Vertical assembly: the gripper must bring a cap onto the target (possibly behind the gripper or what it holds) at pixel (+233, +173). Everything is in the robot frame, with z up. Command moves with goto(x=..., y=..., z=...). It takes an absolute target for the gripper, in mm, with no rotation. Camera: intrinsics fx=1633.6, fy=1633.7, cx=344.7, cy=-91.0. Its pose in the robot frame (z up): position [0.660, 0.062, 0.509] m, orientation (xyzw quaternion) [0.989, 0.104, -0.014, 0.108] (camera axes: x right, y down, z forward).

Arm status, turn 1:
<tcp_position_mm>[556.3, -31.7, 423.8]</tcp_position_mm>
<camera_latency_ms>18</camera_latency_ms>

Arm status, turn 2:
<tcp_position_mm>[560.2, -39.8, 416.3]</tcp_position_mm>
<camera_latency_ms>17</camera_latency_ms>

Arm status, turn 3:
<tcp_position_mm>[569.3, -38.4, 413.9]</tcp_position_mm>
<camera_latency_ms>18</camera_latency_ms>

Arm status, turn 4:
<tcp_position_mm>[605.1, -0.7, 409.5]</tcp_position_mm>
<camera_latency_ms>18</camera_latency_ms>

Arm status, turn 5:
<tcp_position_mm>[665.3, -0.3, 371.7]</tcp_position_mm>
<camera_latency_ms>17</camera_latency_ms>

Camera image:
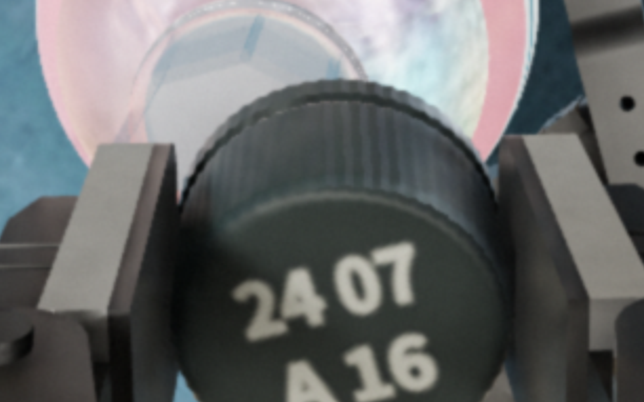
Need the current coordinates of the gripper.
[665.3, -0.3, 371.7]
